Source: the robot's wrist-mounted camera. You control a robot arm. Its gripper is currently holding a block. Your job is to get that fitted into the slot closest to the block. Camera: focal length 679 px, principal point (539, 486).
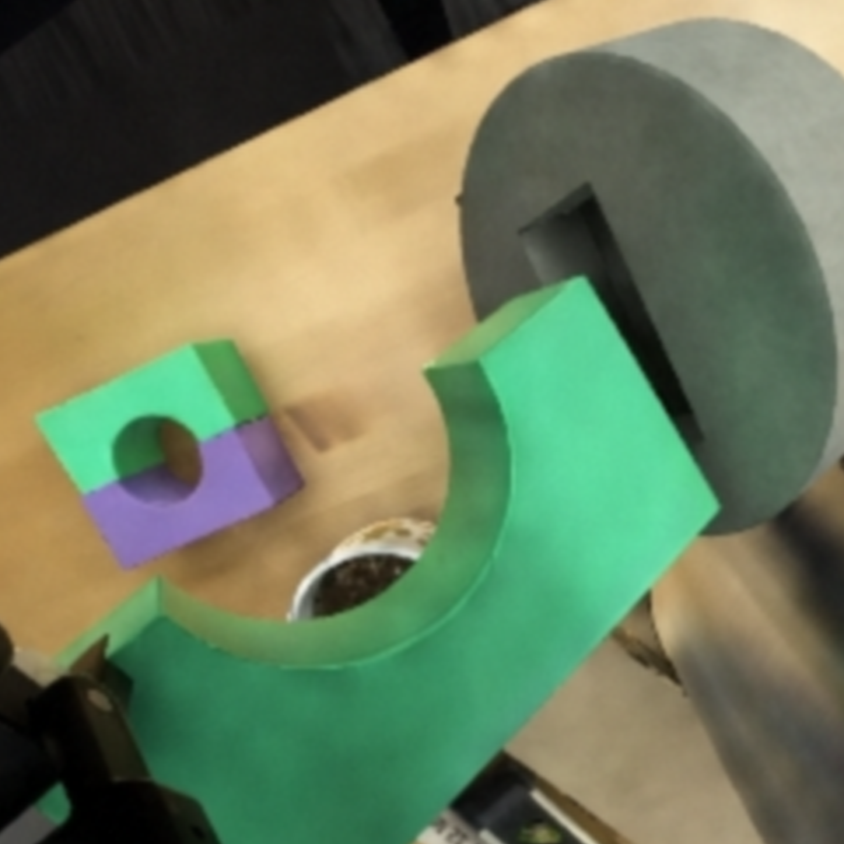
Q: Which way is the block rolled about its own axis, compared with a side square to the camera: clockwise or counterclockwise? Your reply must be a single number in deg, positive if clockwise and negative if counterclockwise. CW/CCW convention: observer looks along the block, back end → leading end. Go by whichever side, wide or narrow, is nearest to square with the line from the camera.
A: 22.1
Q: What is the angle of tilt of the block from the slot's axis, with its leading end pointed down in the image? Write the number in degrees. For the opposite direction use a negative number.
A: -9.2
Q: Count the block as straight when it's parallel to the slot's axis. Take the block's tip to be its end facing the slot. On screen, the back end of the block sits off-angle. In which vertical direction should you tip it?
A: Up
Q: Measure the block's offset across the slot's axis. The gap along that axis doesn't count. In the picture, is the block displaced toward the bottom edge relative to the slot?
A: Yes
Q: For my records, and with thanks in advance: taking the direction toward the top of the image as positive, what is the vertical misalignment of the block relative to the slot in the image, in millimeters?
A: -18.0 mm
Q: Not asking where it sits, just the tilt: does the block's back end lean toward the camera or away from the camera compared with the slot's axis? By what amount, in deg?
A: away, 6.5°
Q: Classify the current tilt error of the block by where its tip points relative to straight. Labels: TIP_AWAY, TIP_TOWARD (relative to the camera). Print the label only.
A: TIP_TOWARD
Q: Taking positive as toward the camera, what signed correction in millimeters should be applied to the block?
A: -2.6 mm
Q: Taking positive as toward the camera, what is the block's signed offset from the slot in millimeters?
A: +2.6 mm
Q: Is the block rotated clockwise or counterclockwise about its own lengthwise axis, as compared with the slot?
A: clockwise
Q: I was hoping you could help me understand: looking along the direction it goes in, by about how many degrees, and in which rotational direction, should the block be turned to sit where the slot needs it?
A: 4.9° counterclockwise
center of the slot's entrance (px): (607, 333)
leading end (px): (617, 401)
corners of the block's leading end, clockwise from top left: (514, 297), (585, 270), (722, 507), (640, 496)
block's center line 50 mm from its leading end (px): (491, 517)
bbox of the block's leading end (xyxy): [514, 270, 722, 507]
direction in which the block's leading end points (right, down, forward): [0.69, -0.64, 0.34]
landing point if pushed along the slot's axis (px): (644, 383)
